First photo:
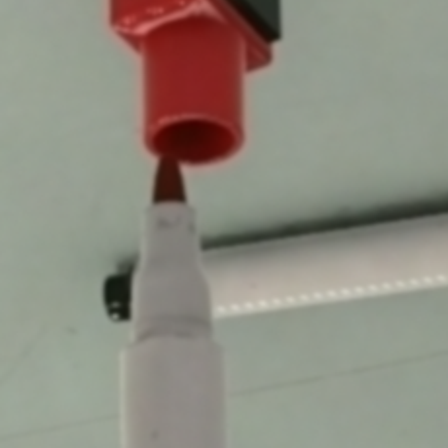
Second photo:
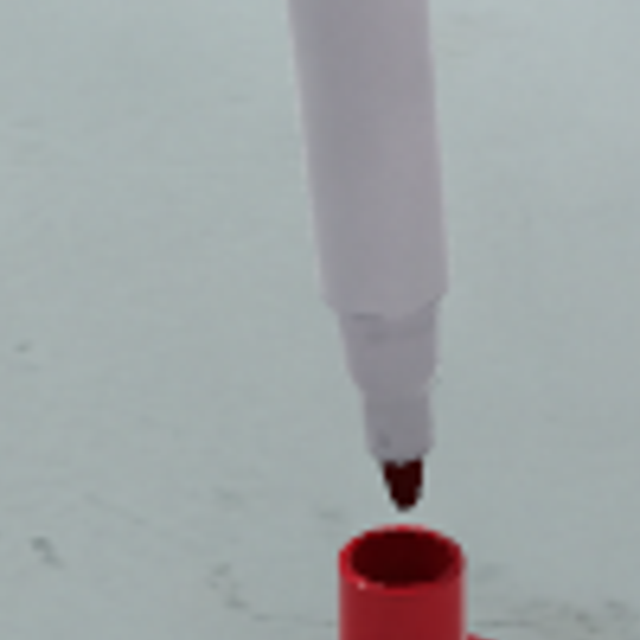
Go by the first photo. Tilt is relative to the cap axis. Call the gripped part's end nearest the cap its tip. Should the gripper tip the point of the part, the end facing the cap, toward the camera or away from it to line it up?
Away from it
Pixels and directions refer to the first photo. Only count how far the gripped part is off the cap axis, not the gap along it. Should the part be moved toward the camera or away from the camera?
away from the camera
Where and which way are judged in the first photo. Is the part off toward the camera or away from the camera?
toward the camera
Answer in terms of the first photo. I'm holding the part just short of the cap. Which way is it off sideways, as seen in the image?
Left.
